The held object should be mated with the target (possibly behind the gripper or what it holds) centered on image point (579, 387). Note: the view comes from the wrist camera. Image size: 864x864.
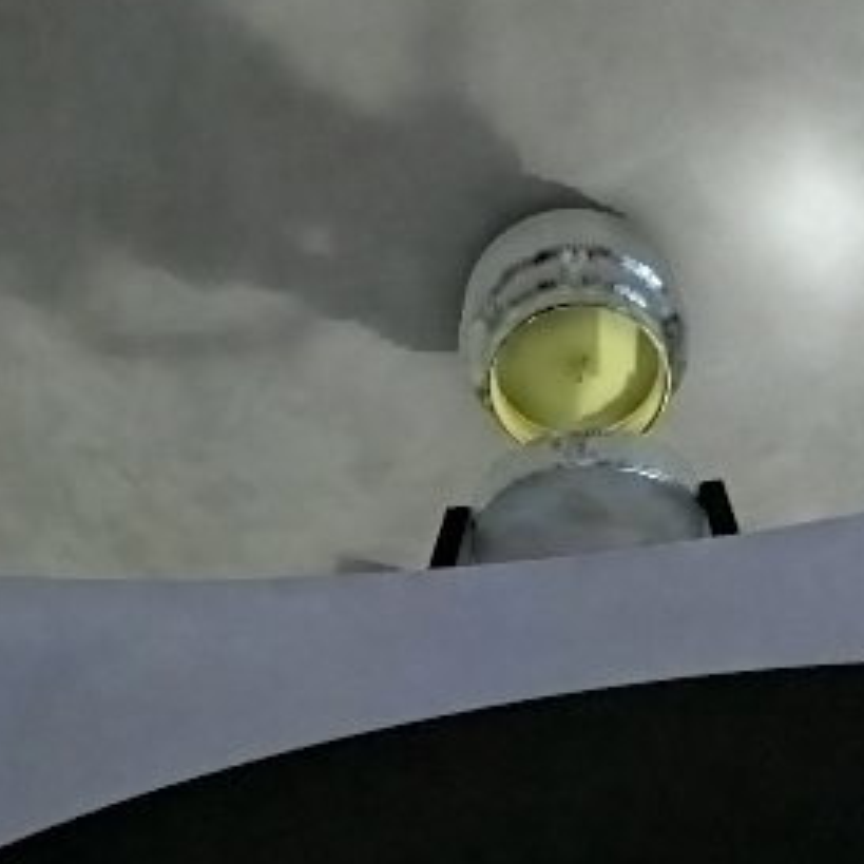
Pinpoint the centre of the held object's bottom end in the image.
(587, 508)

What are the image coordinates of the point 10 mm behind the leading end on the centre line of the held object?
(589, 537)

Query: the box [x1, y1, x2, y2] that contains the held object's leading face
[471, 426, 702, 572]

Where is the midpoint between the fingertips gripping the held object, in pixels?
(589, 515)

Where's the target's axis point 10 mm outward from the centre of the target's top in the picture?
(580, 404)

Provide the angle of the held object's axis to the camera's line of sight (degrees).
51

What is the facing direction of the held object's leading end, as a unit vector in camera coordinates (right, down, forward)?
[0.01, -0.61, 0.79]

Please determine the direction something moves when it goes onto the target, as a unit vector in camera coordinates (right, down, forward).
[0.01, -0.44, 0.90]

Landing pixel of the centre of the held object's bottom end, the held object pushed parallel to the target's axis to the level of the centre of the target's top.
(581, 425)

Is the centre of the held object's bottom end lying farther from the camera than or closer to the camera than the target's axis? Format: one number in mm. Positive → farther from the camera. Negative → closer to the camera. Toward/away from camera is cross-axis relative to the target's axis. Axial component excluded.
+14

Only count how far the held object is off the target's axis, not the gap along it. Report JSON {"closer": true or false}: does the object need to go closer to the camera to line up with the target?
{"closer": true}

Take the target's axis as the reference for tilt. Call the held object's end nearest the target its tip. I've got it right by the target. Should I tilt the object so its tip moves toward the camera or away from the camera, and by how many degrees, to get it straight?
Tip away from the camera, 11°

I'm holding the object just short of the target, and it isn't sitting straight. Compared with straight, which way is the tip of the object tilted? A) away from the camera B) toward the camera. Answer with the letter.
B
